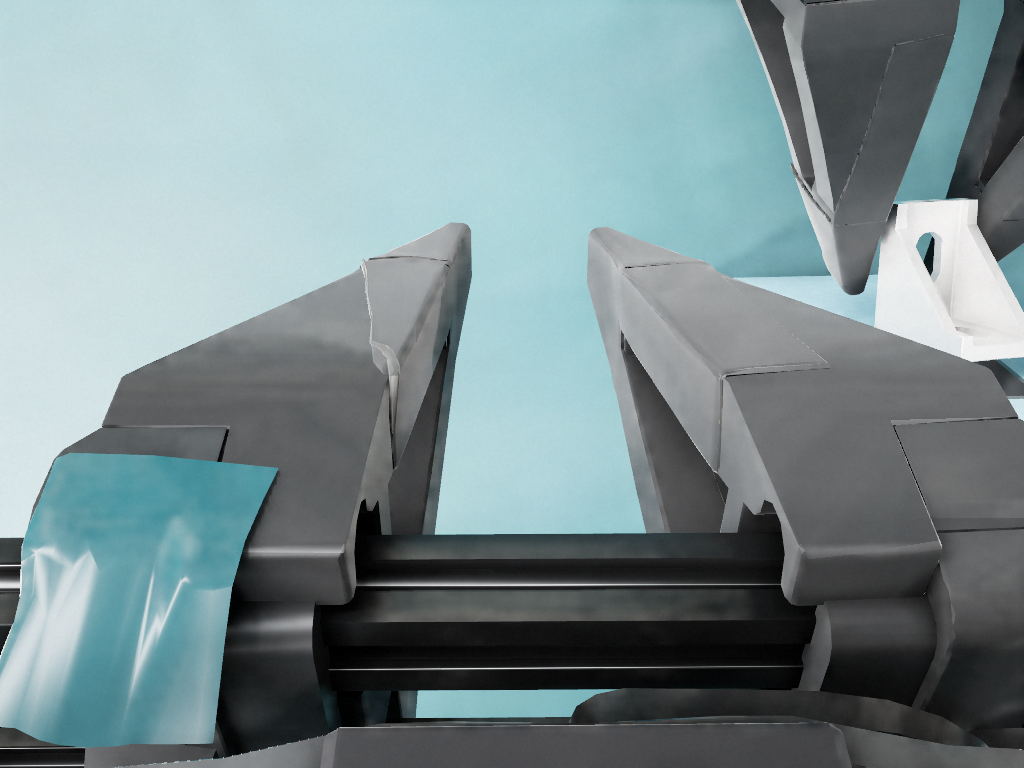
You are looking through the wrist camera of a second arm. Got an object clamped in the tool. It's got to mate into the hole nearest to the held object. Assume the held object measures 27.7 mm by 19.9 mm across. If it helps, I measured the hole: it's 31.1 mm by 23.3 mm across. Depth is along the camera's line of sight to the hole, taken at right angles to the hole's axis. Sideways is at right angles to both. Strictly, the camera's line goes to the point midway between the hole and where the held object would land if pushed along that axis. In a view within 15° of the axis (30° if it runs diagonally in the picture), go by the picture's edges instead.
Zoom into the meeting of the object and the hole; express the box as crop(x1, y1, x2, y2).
crop(704, 230, 1024, 550)
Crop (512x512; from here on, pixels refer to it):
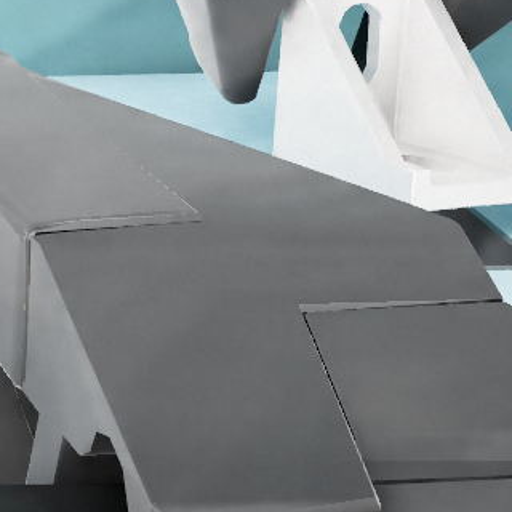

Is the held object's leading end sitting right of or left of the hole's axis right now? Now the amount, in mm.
1.1 mm right

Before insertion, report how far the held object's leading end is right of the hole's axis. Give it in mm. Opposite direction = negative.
1.1

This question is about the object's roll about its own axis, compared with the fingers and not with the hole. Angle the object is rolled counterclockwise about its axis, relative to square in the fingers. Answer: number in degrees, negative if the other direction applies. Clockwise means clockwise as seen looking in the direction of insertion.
11

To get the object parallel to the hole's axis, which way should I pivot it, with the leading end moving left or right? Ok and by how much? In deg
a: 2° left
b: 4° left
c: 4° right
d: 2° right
b

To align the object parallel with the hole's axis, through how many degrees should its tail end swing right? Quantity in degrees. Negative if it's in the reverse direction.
4

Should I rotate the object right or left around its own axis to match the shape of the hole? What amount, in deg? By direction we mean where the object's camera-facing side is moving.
13° left

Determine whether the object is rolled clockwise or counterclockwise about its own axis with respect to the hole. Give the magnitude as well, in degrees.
13° counterclockwise

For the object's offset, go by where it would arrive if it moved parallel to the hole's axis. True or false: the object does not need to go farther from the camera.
False

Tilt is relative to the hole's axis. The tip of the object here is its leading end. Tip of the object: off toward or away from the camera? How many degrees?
Toward, 7°

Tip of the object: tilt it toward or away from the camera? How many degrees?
Away, 7°

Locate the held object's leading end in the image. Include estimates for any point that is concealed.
(404, 183)

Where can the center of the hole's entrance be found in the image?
(389, 219)

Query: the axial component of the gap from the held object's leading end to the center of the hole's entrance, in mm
5.9

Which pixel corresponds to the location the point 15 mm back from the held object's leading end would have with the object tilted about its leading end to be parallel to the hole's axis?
(422, 67)

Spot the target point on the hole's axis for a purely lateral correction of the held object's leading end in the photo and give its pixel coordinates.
(396, 176)

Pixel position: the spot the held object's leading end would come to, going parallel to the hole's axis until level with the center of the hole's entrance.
(397, 227)
